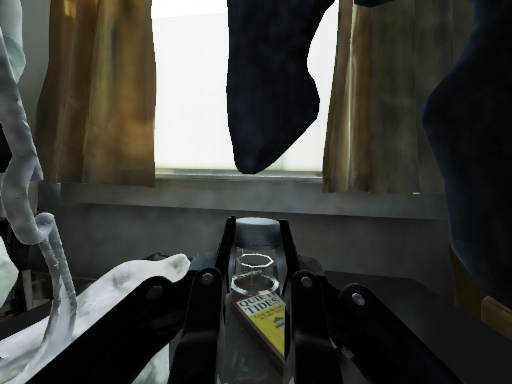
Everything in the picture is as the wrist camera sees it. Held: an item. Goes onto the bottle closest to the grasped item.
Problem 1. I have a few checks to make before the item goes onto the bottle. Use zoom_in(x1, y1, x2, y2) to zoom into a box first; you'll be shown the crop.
zoom_in(210, 200, 310, 300)
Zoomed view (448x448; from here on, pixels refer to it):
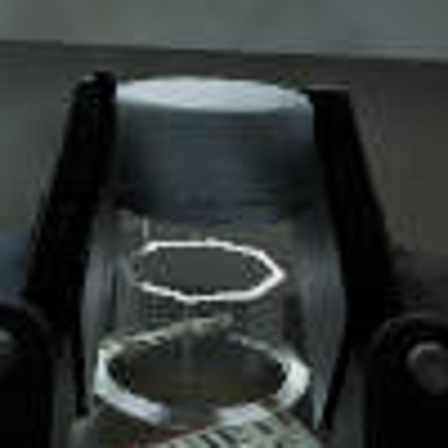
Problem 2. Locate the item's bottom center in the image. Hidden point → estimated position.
[208, 194]
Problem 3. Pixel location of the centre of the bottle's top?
[201, 267]
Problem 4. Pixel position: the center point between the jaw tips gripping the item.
[209, 130]
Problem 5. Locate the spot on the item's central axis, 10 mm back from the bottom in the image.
[212, 121]
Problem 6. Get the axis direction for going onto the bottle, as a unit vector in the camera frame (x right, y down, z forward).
[-0.04, 1.00, -0.02]
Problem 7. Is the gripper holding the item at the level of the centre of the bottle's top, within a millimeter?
no
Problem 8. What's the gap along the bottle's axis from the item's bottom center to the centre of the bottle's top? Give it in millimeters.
10.2 mm
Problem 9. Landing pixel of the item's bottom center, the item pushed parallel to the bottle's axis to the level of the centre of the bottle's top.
[205, 268]
